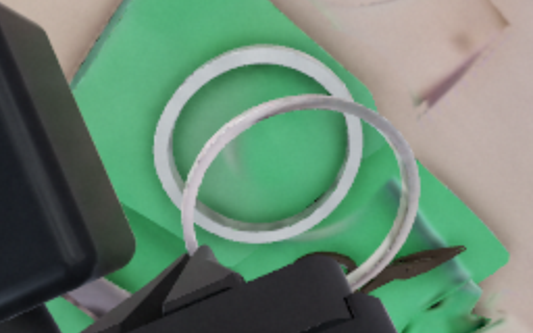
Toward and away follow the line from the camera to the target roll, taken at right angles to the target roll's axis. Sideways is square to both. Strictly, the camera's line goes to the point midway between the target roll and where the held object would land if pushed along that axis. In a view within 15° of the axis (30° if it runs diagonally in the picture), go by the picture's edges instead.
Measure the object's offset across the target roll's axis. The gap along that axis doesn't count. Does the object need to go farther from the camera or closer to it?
Closer to the camera, by 9.6 mm.
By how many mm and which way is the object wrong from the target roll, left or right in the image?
4.8 mm right
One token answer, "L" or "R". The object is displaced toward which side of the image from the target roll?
R
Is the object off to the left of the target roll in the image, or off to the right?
It's off to the right.
